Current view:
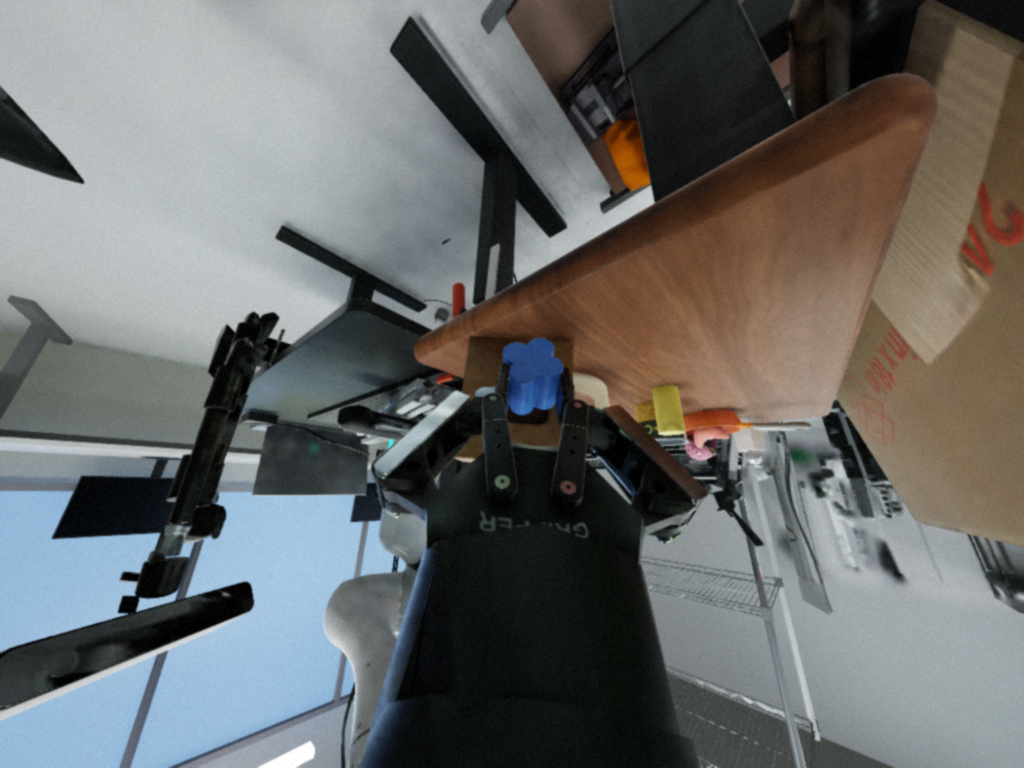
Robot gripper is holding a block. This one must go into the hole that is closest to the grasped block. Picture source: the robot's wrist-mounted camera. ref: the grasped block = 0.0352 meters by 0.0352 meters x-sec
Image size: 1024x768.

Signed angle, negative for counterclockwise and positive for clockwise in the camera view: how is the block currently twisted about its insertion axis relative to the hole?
-20°
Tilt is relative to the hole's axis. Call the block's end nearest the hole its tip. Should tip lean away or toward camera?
away
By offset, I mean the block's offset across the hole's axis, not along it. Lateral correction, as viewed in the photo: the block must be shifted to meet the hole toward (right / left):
Left
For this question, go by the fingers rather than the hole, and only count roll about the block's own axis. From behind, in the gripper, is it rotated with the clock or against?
against
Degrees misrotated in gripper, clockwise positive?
-20°
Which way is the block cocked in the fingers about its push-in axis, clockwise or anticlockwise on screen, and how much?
anticlockwise, 20°
